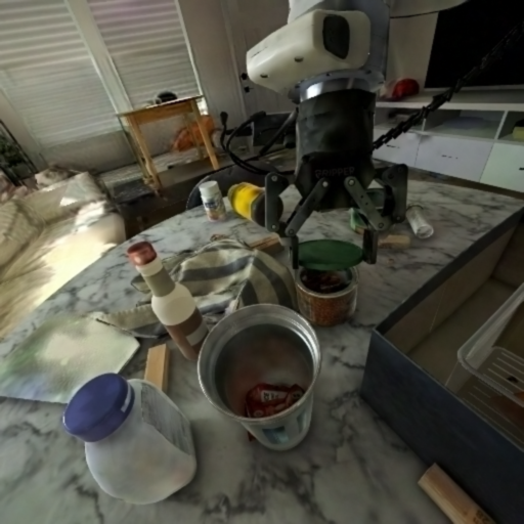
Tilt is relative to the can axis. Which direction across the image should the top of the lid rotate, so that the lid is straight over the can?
Left
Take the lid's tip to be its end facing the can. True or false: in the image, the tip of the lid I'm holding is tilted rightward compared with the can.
False
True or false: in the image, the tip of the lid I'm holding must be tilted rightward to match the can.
True
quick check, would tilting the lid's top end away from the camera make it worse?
yes
